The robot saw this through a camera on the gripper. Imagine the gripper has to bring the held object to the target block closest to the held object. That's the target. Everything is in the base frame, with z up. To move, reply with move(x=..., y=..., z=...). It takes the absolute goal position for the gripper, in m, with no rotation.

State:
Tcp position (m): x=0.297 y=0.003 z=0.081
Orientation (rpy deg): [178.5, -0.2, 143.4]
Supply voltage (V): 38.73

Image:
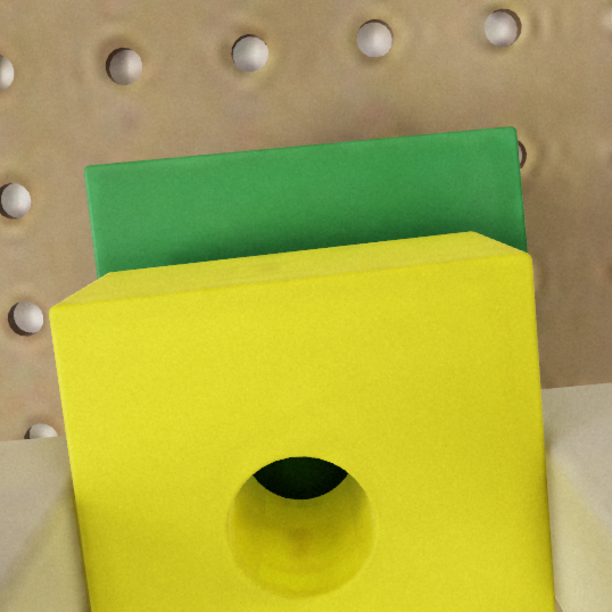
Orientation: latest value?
[178.5, -0.2, 143.4]
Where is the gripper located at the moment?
x=0.297 y=0.003 z=0.081
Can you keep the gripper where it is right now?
move(x=0.297, y=0.003, z=0.081)
